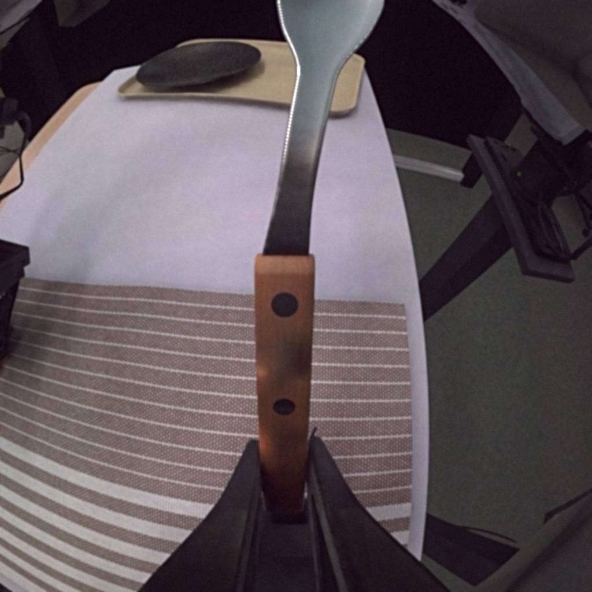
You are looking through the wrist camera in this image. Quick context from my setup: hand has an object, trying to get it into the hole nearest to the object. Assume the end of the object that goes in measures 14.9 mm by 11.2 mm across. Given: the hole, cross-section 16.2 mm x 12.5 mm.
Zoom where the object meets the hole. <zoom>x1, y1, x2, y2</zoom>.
<zoom>200, 362, 430, 592</zoom>
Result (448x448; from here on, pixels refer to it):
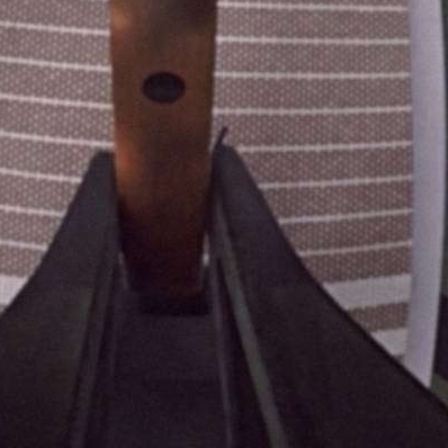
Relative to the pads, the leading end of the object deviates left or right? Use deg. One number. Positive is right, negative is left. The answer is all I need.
0
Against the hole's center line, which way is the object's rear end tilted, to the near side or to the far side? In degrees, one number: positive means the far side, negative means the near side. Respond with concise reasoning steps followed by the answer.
If it were straight, the object would be seen about 42° from end-on
It's seen about 29° from end-on
Its rear end leans 42 - 29 = 13° to the near side, so its leading end points to the far side
Answer: -13
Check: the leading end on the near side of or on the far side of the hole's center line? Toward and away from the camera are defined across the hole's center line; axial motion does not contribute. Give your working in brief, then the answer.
Leading end at (162,276), hole at (172,296)
Gap along the axis ≈ 15.2 mm
Pushed straight in, it lands at (161,319)
Its miss has a component of 23.5 px to the near side
Scale that way ≈ 3.24 px/mm
Offset = 23.5 / 3.24 = 7.3 mm
Answer: Near side
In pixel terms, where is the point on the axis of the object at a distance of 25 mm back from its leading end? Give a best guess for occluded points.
(164,209)
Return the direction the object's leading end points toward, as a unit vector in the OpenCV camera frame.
[-0.04, 0.93, 0.36]
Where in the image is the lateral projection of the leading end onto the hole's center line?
(174,252)
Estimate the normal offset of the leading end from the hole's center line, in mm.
7.6 mm
